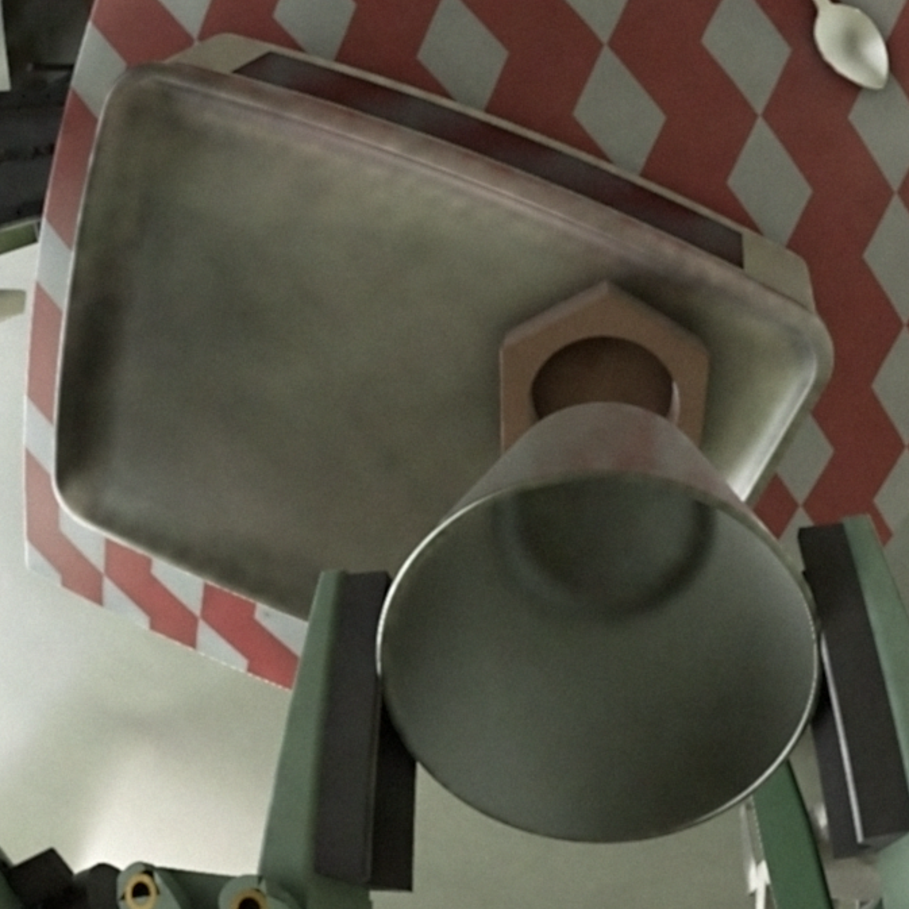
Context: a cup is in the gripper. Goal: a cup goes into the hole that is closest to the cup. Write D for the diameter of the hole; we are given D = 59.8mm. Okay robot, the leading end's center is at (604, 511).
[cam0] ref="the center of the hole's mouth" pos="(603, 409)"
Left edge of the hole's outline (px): (527, 412)
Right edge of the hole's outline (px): (679, 406)
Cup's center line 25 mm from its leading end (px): (603, 553)
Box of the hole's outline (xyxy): [526, 335, 678, 477]
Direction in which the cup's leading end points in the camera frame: [0.03, -0.34, 0.94]
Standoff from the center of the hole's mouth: 112.3 mm
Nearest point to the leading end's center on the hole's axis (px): (609, 568)
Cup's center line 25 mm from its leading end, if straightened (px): (606, 568)
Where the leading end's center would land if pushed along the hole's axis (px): (599, 368)

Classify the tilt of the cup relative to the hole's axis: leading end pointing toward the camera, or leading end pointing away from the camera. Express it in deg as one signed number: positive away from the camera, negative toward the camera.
8.5

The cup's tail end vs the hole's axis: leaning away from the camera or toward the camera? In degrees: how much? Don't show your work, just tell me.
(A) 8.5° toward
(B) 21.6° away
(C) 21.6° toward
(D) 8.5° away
A

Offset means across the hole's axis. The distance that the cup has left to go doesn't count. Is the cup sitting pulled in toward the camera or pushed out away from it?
Pulled in toward the camera, 16.8 mm.

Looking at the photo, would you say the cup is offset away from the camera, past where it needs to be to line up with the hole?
No

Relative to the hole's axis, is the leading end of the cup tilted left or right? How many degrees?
1.1° right
